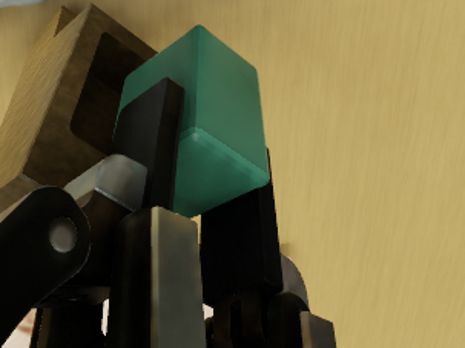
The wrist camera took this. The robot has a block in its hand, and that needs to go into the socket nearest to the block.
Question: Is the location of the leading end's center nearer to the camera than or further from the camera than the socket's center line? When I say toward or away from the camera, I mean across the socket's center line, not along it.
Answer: Nearer
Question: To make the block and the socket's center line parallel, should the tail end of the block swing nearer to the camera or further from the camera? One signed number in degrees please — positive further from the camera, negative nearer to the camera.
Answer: -0.1
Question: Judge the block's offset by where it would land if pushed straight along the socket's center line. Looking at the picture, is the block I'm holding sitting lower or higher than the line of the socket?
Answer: lower
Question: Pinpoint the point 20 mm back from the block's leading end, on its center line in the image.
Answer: [189, 120]
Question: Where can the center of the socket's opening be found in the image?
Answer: [125, 99]
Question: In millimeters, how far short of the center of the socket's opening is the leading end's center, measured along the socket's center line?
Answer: 1.7 mm
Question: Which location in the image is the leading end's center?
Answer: [146, 146]
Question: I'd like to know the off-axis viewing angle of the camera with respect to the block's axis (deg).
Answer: 48.2
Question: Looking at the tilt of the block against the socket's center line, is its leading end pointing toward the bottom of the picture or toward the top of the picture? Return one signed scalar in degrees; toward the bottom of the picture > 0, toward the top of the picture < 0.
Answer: -0.8
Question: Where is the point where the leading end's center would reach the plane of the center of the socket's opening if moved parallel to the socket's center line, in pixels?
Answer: [143, 148]
